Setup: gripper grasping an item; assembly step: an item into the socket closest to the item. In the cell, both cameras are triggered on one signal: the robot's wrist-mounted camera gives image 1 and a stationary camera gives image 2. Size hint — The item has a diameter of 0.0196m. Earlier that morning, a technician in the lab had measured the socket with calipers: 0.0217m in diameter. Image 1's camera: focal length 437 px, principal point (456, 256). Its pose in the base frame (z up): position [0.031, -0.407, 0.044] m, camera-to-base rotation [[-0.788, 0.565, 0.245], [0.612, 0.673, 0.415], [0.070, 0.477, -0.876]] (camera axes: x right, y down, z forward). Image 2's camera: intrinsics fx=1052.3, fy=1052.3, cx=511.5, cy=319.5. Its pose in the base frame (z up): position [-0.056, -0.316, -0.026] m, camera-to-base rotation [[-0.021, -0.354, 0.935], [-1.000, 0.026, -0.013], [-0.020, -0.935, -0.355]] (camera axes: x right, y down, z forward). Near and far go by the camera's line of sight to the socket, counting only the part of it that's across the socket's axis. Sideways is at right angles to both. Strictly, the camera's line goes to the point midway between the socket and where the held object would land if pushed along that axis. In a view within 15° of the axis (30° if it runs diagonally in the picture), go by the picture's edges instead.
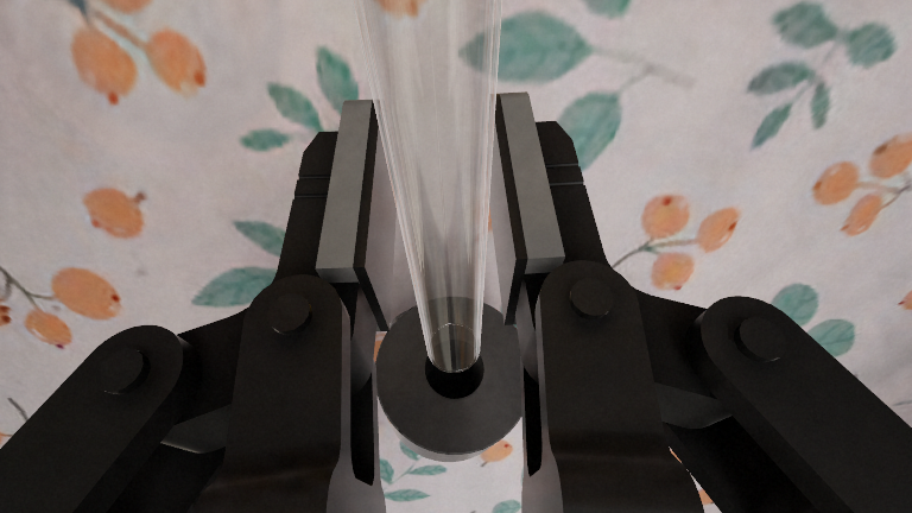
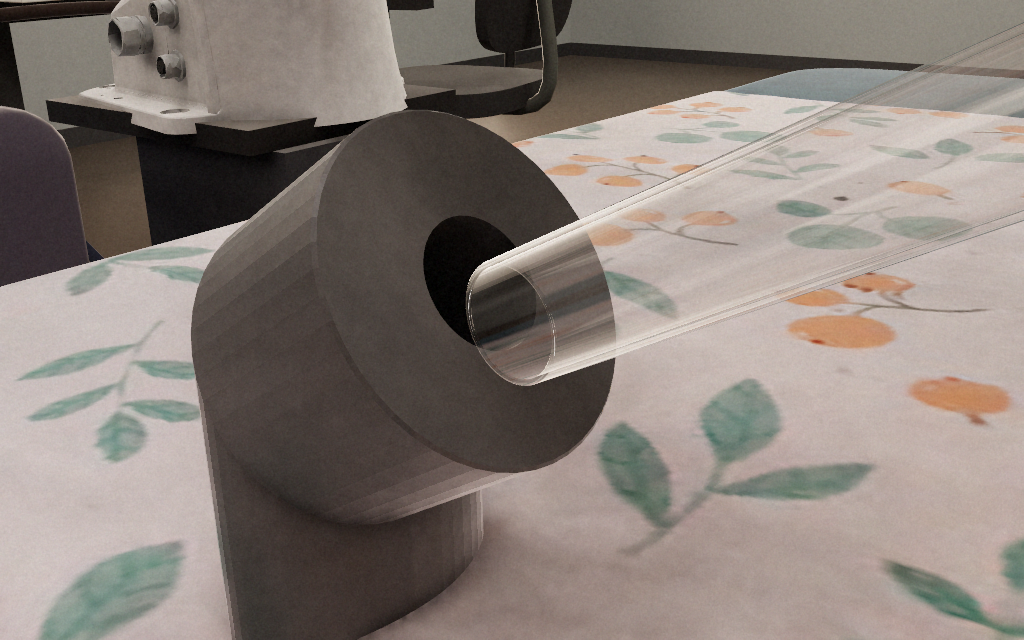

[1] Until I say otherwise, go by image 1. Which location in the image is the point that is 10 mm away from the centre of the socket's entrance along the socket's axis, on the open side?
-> (456, 360)
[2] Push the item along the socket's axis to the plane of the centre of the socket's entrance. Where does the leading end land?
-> (453, 348)
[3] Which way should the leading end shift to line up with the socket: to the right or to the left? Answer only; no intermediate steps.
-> Right
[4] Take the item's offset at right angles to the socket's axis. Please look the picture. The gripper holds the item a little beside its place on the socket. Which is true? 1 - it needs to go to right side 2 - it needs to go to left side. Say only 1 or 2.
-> 1
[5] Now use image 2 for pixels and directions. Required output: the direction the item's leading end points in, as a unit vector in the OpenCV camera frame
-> [-0.73, 0.29, 0.62]
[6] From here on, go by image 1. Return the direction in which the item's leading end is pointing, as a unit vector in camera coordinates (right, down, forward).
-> [0.02, 0.54, 0.84]
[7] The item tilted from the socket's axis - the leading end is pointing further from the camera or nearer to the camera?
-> Nearer
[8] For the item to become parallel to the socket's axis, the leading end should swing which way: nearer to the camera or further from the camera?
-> Further
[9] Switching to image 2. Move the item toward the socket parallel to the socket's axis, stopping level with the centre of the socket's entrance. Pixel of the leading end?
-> (504, 325)
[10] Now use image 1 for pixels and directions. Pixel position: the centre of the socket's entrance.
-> (454, 368)
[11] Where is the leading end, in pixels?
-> (453, 347)
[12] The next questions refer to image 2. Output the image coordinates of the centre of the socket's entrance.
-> (482, 282)
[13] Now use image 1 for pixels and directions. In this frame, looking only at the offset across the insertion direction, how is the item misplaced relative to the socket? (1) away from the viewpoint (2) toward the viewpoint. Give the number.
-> 1
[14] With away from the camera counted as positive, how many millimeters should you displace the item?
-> -7.1 mm
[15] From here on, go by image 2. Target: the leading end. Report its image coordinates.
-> (511, 322)
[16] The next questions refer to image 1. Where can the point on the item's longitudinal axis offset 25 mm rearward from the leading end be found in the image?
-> (451, 318)
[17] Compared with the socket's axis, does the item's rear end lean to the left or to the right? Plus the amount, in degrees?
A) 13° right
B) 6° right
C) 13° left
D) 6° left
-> D
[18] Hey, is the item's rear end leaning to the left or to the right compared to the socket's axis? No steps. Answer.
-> Left
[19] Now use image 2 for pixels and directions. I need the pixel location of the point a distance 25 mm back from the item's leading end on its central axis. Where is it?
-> (647, 269)
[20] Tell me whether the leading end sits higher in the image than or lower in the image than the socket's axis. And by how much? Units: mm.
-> 7.3 mm lower
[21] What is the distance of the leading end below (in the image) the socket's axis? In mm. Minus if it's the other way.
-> 7.3
